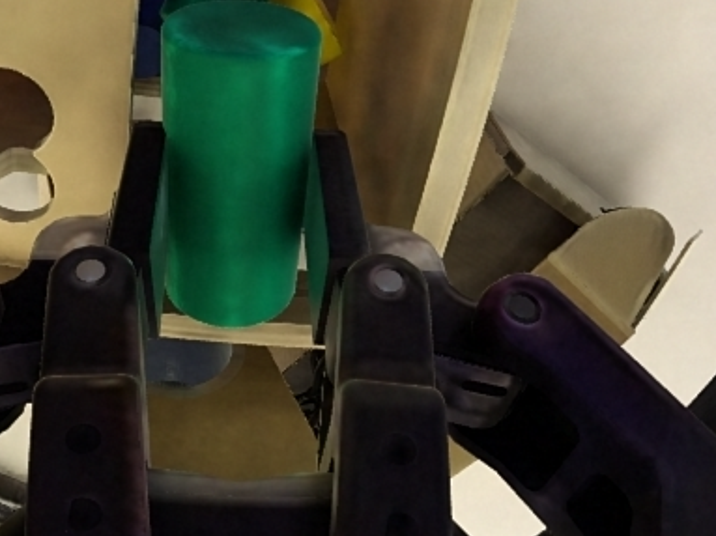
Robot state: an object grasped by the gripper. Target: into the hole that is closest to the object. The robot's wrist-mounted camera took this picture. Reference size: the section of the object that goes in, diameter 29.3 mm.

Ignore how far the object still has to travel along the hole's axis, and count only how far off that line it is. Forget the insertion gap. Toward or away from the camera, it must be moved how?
Away from the camera
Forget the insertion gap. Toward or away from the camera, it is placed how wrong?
Too much toward the camera
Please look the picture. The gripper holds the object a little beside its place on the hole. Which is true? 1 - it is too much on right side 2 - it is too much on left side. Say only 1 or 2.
1
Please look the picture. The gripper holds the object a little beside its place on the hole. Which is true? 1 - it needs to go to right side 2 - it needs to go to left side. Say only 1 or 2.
2
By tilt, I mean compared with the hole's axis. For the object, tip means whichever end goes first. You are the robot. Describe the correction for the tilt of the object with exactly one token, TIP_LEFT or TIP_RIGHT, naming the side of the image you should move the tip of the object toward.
TIP_LEFT
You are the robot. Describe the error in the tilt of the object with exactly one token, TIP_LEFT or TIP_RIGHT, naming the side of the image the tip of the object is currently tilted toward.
TIP_RIGHT
